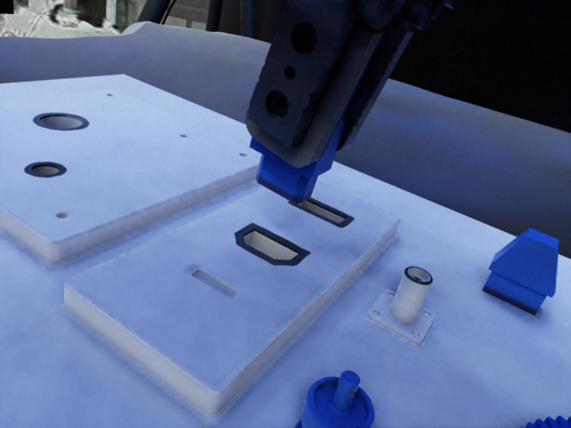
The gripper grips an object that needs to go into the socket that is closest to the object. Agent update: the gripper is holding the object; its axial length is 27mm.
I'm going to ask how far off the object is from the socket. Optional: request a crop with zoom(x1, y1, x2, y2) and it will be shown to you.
zoom(150, 120, 320, 290)
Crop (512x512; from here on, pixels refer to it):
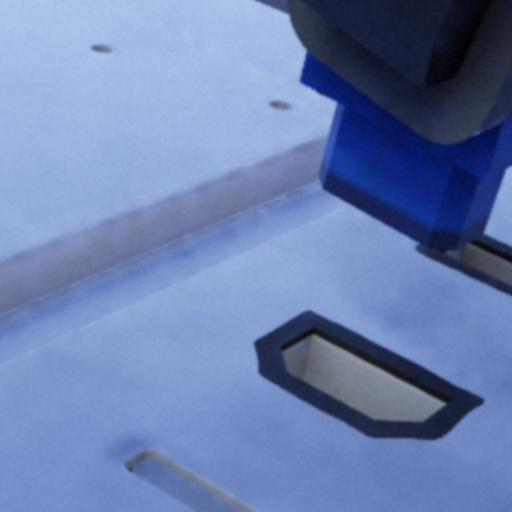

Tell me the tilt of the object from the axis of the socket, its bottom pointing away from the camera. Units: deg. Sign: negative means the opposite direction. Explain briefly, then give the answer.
If it were straight, the object would be seen about 65° from end-on
It's seen about 62° from end-on
Its top leans 65 - 62 = 3° closer to the camera, so its bottom points farther from the camera
Final answer: 3

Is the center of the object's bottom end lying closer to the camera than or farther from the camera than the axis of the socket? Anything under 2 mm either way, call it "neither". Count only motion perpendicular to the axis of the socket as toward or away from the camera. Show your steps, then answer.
Bottom at (395, 207), socket at (357, 377)
Gap along the axis ≈ 20.2 mm
Pushed straight in, it lands at (357, 375)
Its miss has a component of 1.7 px farther from the camera
Scale that way ≈ 4.99 px/mm
Offset = 1.7 / 4.99 = 0.3 mm
Final answer: neither
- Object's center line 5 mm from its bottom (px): (408, 164)
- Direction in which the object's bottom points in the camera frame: [-0.26, 0.82, 0.51]
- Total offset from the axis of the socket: 0.3 mm
